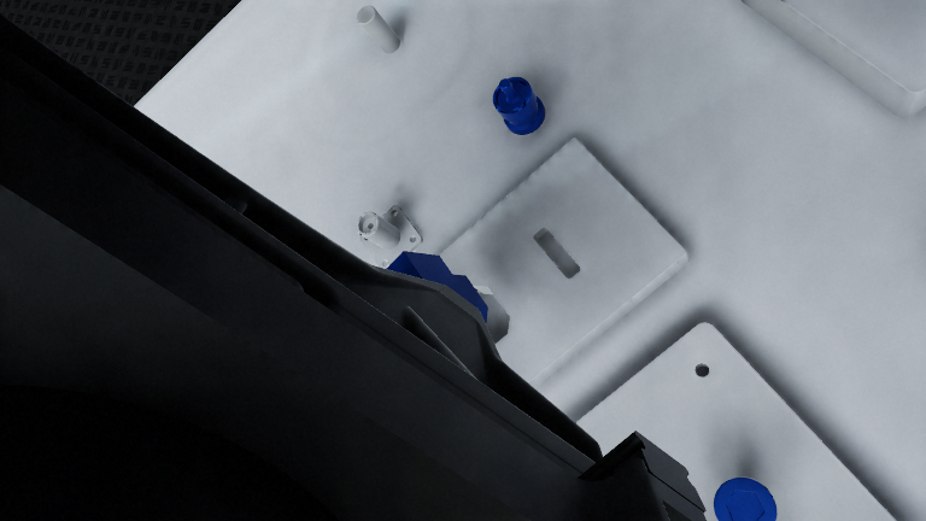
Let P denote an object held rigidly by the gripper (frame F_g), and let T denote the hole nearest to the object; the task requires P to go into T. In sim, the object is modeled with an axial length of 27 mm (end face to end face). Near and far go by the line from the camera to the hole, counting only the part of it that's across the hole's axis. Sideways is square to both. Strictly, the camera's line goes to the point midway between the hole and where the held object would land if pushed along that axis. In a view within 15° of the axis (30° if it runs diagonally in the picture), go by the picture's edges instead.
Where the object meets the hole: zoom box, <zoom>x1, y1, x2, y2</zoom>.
<zoom>430, 230, 570, 370</zoom>
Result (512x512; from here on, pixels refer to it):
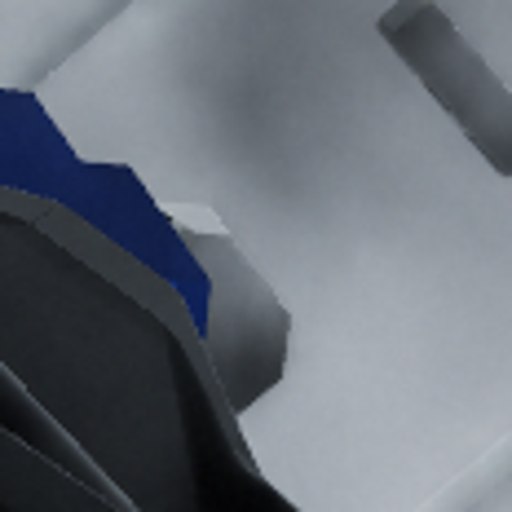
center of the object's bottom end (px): (131, 258)
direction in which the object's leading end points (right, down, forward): [0.51, 0.06, 0.86]
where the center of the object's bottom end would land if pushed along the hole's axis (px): (200, 298)

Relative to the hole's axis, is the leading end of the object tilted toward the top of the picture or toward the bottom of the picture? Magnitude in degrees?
14° up
